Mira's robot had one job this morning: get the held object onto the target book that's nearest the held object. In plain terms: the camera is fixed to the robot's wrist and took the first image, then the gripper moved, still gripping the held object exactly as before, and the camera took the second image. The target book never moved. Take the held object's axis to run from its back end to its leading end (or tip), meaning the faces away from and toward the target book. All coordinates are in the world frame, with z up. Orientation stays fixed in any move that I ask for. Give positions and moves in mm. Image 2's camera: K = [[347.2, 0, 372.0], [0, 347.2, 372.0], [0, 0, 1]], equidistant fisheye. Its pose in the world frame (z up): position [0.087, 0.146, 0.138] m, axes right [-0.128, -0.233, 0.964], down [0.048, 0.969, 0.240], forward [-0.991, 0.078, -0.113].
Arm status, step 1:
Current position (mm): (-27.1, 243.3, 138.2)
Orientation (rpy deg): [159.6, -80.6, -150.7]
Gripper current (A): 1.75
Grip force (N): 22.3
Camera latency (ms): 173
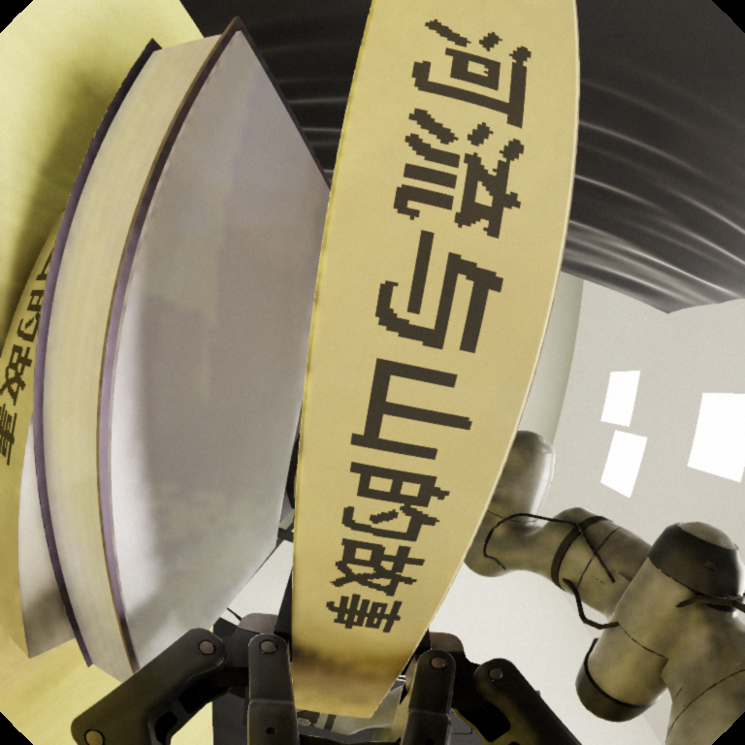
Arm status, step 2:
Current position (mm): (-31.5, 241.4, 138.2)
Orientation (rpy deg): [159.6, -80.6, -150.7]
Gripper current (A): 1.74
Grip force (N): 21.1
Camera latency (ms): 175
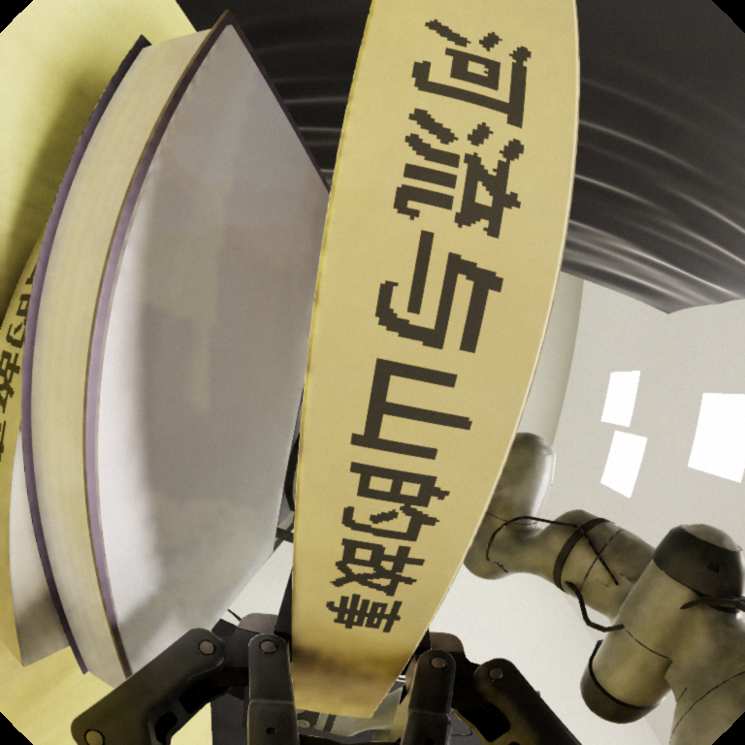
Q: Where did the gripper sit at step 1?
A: (-27.1, 243.3, 138.2)
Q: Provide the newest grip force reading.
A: 21.1 N
